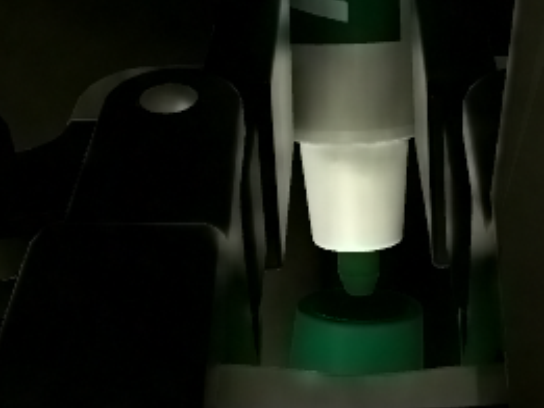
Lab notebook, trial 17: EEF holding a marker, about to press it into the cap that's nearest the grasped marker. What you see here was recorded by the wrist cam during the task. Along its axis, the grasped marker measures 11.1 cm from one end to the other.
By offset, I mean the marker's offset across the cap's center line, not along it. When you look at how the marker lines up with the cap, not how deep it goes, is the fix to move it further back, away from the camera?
Yes
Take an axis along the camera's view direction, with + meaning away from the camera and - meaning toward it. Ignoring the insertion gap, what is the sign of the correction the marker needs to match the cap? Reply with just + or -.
+
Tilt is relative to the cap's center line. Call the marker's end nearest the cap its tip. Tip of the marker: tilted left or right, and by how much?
Right by 4.6°
